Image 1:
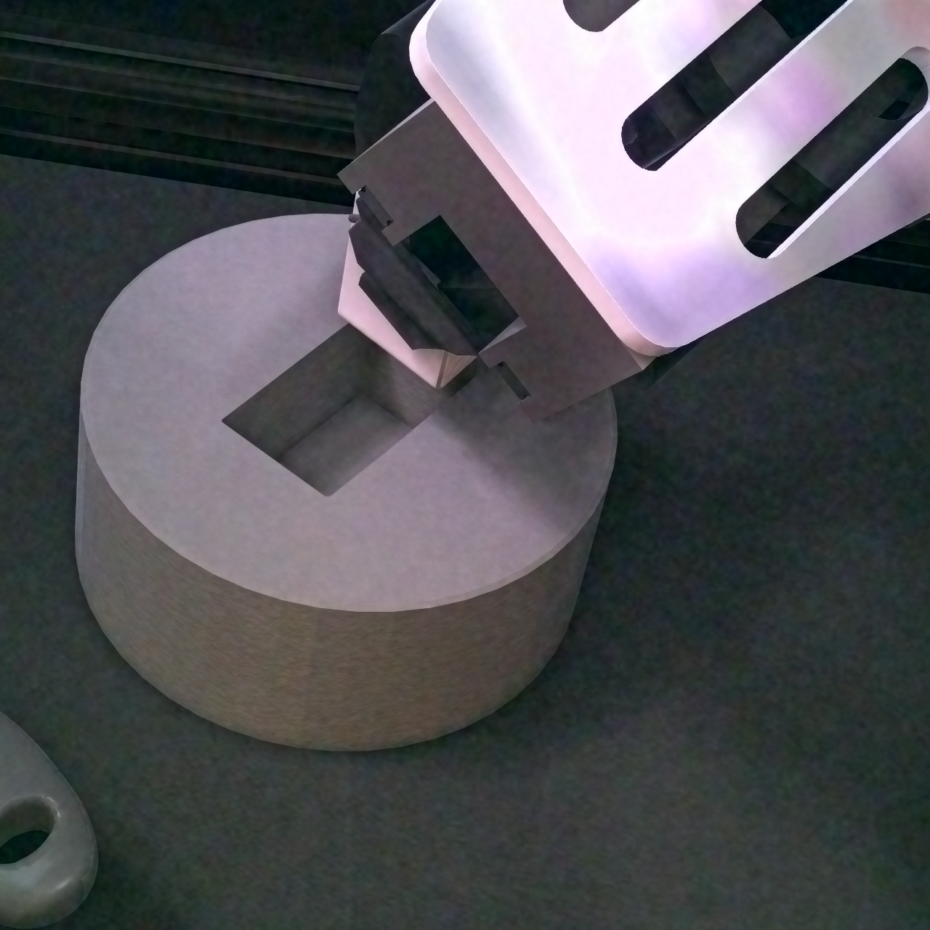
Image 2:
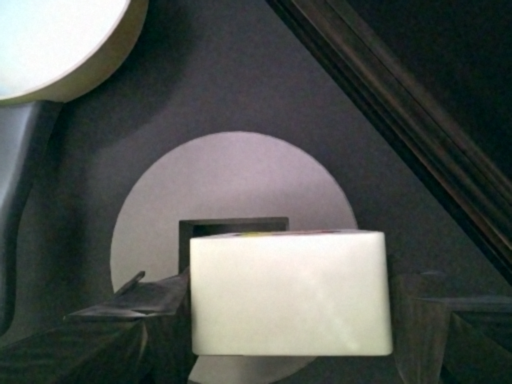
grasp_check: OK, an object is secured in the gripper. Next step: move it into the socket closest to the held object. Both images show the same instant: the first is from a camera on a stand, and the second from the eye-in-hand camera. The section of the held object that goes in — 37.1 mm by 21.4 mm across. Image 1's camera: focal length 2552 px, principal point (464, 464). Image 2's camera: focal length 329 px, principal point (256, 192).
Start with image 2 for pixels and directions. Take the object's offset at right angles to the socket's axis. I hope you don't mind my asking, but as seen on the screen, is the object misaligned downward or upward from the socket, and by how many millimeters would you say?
Downward, 4.4 mm
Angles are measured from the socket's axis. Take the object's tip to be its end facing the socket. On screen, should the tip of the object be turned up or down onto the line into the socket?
down
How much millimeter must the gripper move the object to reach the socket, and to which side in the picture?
18.3 mm to the left
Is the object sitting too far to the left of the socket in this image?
No
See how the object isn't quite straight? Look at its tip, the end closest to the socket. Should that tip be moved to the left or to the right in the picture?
Left
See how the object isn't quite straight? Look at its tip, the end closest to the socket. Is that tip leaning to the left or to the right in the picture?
Right
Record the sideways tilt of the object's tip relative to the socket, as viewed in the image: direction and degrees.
Right, 5°
